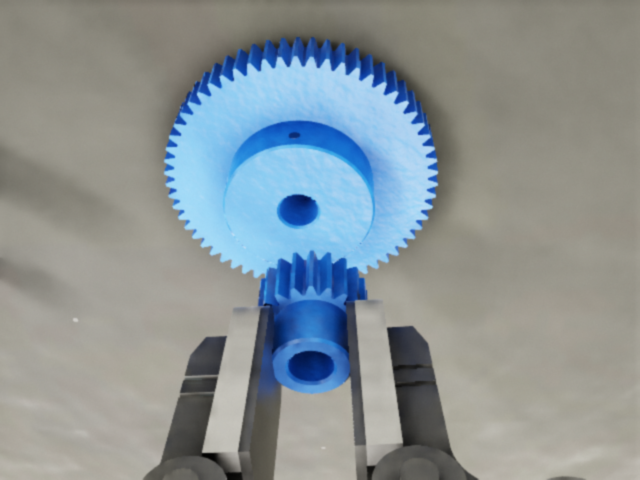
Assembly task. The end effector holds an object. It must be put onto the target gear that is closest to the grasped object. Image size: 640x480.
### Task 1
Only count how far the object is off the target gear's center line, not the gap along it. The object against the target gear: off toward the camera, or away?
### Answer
away
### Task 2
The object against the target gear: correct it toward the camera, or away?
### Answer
toward the camera
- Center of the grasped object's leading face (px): [313, 291]
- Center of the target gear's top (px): [298, 211]
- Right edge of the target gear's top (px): [375, 216]
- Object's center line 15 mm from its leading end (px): [311, 346]
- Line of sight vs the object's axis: 43°
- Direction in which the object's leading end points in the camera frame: [0.01, -0.63, 0.78]
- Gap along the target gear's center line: 16.9 mm
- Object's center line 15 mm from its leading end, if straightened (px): [310, 346]
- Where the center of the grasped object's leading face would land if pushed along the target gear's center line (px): [315, 239]
